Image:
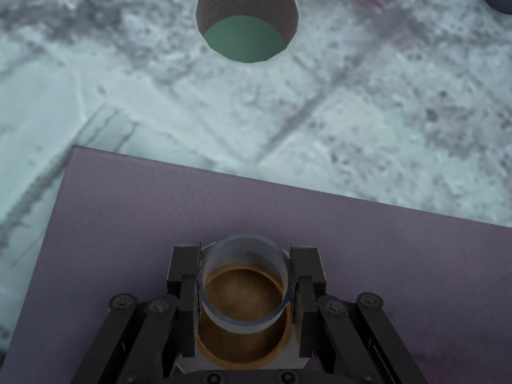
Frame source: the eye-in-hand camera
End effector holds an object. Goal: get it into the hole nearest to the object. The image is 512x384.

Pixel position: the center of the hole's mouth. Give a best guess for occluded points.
[242, 315]

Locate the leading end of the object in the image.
[244, 288]

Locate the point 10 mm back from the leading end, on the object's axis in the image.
[245, 281]

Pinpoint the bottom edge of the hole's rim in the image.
[241, 366]

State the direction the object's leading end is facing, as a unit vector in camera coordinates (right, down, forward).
[-0.05, 0.40, 0.91]

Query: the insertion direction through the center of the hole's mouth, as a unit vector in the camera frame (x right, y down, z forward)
[-0.07, 0.22, 0.97]

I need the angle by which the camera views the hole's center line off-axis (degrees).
3°

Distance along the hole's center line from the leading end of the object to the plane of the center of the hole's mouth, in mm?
Can't tell exactly when looking along the axis: about 0 to 11 mm. A side view would settle it.

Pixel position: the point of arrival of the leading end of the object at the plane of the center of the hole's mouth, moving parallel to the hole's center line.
[243, 289]

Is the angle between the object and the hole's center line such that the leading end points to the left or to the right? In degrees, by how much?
right, 1°

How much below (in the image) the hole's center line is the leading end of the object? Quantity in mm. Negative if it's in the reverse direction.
-8.7

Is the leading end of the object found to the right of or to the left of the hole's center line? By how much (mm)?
right, 0.5 mm

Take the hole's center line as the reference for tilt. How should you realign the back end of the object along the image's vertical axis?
Tilt it down

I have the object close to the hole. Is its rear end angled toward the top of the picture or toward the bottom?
Top
